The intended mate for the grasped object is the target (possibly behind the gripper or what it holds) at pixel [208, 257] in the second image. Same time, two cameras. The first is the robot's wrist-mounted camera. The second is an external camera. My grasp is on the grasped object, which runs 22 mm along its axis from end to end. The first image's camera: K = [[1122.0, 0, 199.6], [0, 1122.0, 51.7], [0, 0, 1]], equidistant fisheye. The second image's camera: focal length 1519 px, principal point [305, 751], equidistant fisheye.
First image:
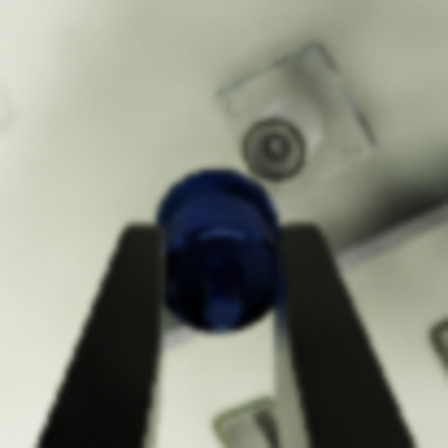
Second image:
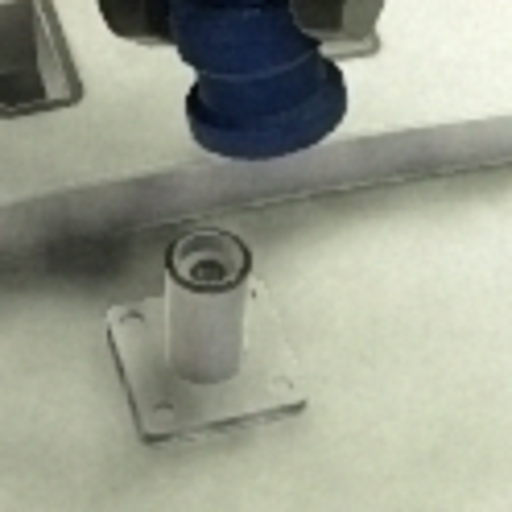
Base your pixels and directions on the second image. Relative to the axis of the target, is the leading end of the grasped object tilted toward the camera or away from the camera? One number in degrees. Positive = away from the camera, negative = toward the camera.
-10
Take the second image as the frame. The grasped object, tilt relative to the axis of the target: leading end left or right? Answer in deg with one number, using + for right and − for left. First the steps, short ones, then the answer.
Leading end at [269, 117]
10 mm back along its center line: [249, 24]
If it were straight, that would be at [276, 35]
The difference has a component of 27.0 px left
At about 11.78 px/mm, that's 27.0 / 11.78 = 2.3 mm
Its rear end leans asin(2.3 / 10) = 13° that way, so its leading end points right
Answer: 13
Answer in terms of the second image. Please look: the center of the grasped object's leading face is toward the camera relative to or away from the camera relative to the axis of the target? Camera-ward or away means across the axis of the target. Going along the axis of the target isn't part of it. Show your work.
The second image: leading end at [269, 117], target at [208, 257]
The first image: leading end at [216, 223], target at [273, 151]
Let g be the gap along the axis, d the offset away from the second image's camera, and s the offset to the right in the second image
s ≈ 4.8 mm
In the second image it looks 13.1 mm out along the axis: 0.65 g + 0.76 d - 0.02 s = 13.1
In the first image it looks -0.2 mm across the axis (right is positive): 0.72 d - 0.69 s = -0.2
Solving: g = 15.2 mm, d = 4.3 mm
Answer: Away
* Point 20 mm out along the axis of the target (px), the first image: [241, 193]
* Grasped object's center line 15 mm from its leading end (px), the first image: [221, 283]
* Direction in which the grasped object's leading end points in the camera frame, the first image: [-0.02, -0.28, 0.96]
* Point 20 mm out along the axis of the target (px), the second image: [214, 108]
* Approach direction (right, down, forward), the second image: [-0.08, 0.38, 0.92]
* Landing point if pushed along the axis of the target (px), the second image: [260, 226]
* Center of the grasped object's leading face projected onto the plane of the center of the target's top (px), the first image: [243, 188]
